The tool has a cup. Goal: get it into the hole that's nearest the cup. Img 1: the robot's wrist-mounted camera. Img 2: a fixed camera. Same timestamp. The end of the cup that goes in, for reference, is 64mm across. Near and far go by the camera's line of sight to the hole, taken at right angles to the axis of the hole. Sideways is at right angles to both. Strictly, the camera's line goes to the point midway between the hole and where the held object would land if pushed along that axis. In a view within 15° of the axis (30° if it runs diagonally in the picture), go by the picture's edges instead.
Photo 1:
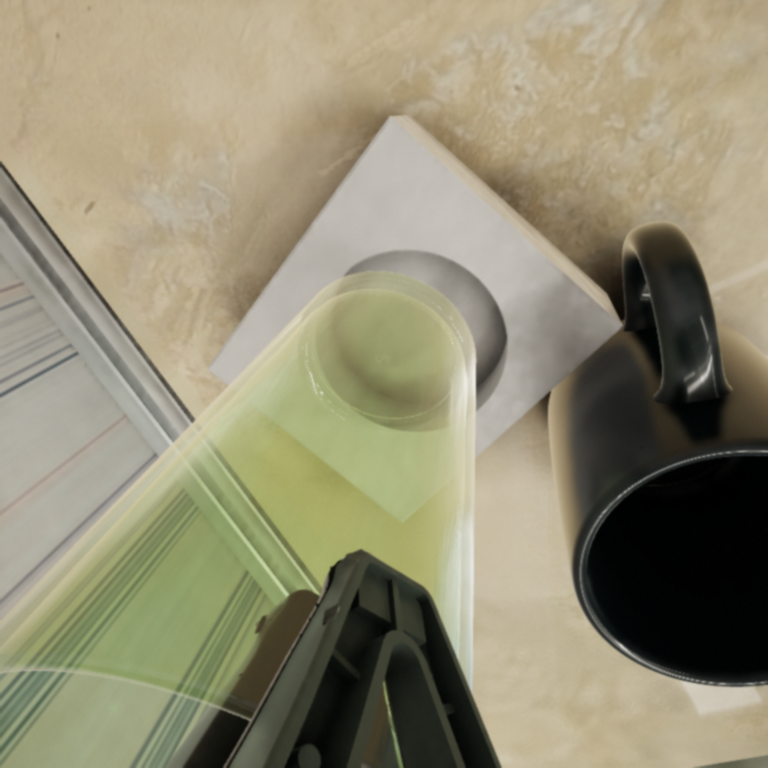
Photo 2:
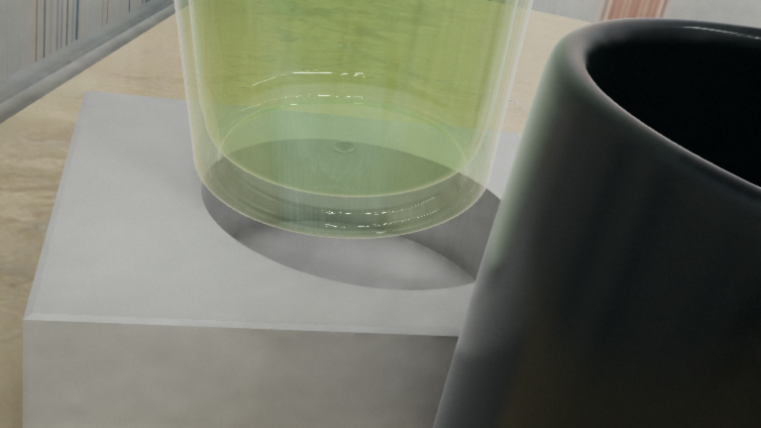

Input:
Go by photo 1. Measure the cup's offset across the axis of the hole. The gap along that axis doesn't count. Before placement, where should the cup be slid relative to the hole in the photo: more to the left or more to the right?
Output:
It should be slid more to the right.

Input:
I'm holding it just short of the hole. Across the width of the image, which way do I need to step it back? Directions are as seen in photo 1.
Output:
To the right.

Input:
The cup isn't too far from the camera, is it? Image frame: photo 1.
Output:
Yes, it is.

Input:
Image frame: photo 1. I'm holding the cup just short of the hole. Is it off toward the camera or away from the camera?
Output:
It's off away from the camera.

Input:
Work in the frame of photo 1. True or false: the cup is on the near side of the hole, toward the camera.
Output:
False

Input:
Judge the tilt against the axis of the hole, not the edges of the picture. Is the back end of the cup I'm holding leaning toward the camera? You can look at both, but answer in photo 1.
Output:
No.
